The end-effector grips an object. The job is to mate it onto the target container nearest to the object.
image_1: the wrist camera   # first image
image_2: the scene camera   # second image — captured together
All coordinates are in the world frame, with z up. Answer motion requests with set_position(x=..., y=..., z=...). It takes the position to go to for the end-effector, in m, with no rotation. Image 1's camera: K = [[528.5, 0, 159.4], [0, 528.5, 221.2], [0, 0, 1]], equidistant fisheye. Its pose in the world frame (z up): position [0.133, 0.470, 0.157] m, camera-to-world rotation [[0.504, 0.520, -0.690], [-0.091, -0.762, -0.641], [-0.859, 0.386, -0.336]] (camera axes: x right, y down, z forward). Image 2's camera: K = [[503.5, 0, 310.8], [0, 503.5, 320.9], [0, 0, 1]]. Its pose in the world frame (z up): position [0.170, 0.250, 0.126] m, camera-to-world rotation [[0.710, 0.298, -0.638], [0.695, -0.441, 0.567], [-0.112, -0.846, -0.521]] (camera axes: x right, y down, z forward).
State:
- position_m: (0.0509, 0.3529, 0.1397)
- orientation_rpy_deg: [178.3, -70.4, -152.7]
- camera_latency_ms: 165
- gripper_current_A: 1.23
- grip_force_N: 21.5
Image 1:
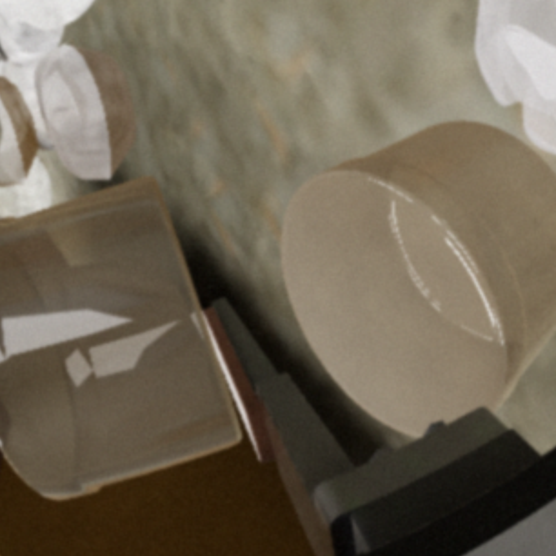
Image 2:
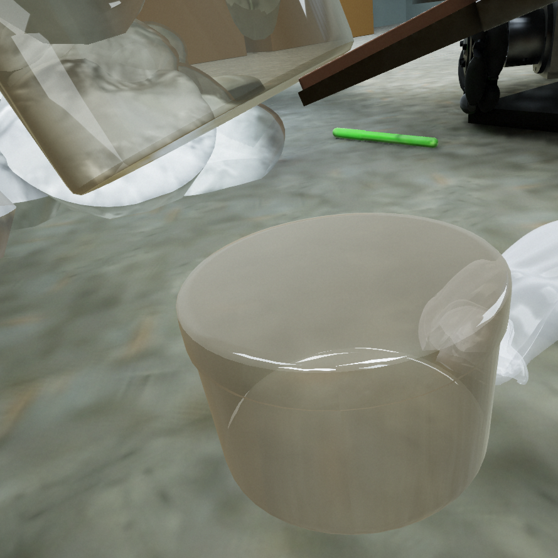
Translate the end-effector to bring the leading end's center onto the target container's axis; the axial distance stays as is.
set_position(x=0.0904, y=0.3577, z=0.1397)

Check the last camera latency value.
165 ms
